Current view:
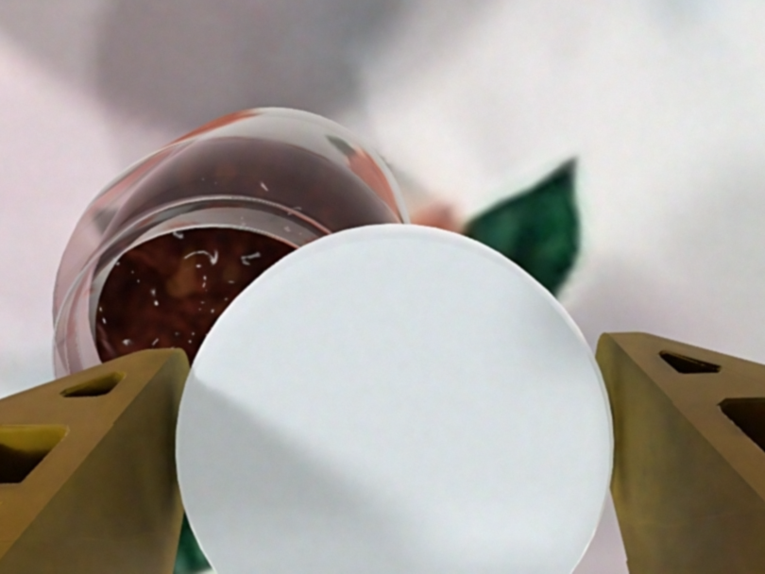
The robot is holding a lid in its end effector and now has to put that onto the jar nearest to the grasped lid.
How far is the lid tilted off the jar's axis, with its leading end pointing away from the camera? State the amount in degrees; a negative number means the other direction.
13.5

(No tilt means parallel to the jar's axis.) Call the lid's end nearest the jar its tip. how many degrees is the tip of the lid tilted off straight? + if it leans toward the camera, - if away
-13.5°

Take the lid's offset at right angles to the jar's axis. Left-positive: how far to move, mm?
26.5 mm

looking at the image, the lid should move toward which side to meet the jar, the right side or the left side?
the left side

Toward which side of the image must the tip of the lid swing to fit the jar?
Left

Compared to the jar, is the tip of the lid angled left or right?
Right.

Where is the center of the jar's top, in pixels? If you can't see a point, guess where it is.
[220, 374]

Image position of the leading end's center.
[395, 422]

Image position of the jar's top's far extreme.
[200, 515]

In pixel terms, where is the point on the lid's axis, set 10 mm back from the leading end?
[395, 448]

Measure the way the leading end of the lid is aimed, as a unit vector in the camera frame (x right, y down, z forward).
[-0.02, -0.03, 1.00]

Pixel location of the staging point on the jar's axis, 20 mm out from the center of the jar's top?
[186, 453]

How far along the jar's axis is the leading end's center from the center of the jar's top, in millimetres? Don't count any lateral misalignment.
9.6 mm

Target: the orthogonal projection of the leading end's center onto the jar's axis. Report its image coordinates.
[206, 408]

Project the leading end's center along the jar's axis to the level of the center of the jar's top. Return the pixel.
[393, 387]
